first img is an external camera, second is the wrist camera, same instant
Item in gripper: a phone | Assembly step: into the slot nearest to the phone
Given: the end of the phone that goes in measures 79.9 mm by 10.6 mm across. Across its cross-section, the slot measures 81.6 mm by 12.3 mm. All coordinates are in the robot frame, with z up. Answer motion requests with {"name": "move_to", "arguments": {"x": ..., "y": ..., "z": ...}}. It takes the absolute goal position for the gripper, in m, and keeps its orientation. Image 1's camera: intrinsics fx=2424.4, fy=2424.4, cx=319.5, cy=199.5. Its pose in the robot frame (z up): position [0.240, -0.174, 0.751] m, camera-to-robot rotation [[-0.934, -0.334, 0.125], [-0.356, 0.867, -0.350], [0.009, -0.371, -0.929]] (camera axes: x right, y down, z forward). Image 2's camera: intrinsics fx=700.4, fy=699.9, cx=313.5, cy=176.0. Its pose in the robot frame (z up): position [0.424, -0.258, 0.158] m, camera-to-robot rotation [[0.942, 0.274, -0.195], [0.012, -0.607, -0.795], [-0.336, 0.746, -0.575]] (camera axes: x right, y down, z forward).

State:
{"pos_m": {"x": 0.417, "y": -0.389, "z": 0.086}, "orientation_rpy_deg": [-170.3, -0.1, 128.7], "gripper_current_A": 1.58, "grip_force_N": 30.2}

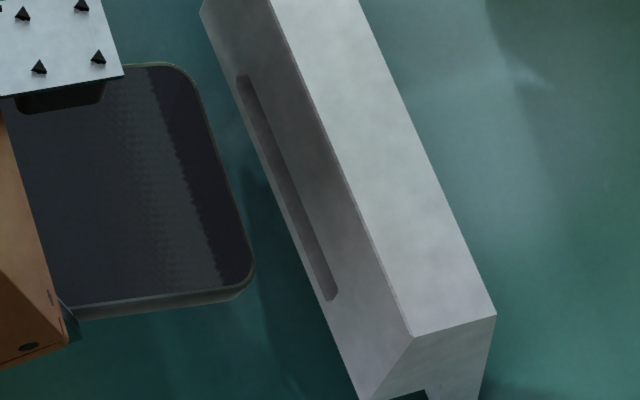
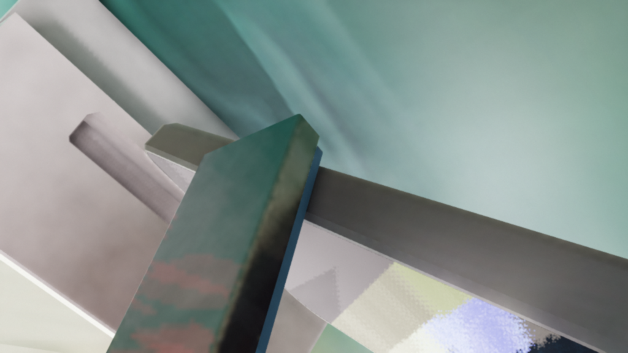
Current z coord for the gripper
0.086

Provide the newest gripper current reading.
1.58 A
